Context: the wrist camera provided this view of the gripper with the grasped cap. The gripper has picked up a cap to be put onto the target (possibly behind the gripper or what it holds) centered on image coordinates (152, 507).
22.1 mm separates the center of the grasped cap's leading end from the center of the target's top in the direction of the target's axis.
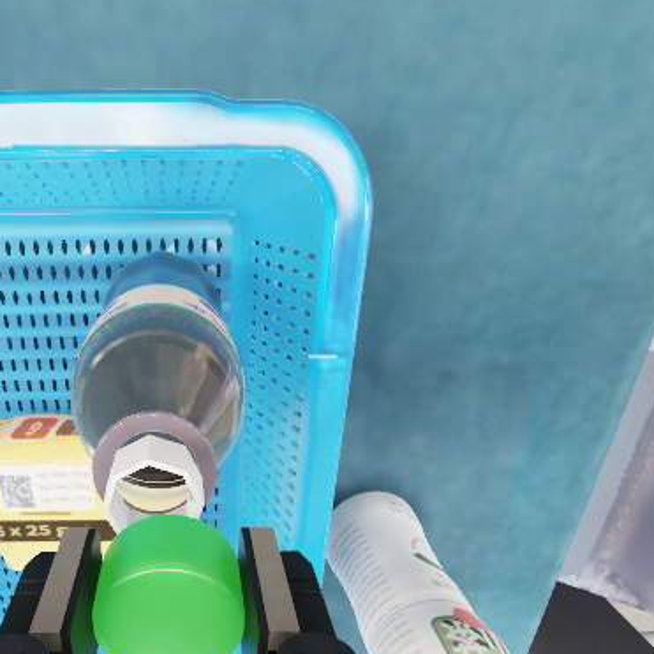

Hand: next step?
Shift the cap 4.6 mm left and 5.2 mm towards the camera. Then slide it straight on.
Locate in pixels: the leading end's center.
(170, 575)
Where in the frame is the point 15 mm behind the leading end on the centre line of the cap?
(168, 616)
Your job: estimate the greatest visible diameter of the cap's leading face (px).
138 px
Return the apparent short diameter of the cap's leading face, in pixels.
114 px
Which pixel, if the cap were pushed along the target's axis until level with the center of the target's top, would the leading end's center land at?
(170, 526)
